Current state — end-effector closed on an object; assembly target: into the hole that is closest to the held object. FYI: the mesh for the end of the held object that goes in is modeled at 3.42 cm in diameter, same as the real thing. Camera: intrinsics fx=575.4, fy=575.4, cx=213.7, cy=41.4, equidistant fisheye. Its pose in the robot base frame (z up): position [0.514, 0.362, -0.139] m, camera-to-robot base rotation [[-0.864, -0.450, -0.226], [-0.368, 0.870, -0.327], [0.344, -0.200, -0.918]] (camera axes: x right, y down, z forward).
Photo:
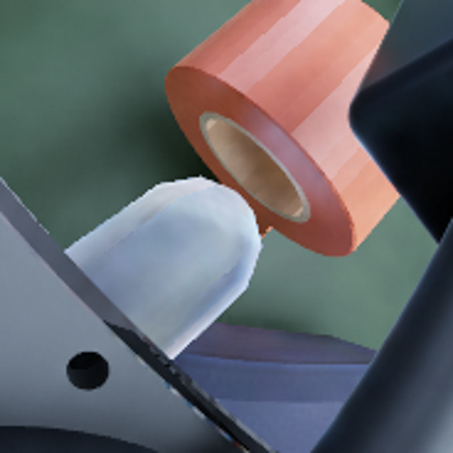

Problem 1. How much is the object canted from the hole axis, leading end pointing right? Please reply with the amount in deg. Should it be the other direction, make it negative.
4

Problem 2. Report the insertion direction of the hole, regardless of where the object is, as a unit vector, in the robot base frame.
[-0.43, -0.90, 0.00]

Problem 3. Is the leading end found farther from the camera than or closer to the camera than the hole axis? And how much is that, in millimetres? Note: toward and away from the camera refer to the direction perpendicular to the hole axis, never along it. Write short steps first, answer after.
Leading end at (240, 203), hole at (252, 169)
Gap along the axis ≈ 9.5 mm
Pushed straight in, it lands at (265, 178)
Its miss has a component of 2.9 px closer to the camera
Scale that way ≈ 1.14 px/mm
Offset = 2.9 / 1.14 = 2.5 mm
Final answer: Closer, 2.5 mm

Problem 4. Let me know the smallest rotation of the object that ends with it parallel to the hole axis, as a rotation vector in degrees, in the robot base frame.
[2, -1, 3]

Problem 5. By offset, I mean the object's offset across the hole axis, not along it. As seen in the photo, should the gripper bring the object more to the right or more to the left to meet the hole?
It should bring it more to the left.

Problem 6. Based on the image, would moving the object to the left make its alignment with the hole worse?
No

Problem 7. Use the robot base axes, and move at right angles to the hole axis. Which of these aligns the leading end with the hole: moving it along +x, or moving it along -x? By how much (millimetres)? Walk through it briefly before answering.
Move right ≈ -4.1 mm, along [-0.86, 0.41, 0.30]
Move farther from the camera ≈ 2.5 mm, along [-0.27, 0.13, -0.95]
x: -4.1 × -0.86 + 2.5 × -0.27 = 2.9 mm
Final answer: +x, 2.9 mm

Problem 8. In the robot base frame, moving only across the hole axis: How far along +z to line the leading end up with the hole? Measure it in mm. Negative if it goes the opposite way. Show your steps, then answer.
Move right ≈ -4.1 mm, along [-0.86, 0.41, 0.30]
Move farther from the camera ≈ 2.5 mm, along [-0.27, 0.13, -0.95]
z: -4.1 × 0.3 + 2.5 × -0.95 = -3.6 mm
Final answer: -3.6

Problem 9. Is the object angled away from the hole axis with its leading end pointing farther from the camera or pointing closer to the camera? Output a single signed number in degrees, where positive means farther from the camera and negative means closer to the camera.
-1

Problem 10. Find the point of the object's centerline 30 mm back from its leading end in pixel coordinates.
(150, 278)

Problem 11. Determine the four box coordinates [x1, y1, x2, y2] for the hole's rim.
[206, 119, 302, 216]

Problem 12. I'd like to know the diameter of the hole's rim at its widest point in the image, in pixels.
131 px

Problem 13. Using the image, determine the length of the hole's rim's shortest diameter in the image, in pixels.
39 px

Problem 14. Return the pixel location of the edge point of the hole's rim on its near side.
(267, 153)

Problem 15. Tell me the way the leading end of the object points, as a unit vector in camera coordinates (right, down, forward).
[0.75, -0.55, 0.37]
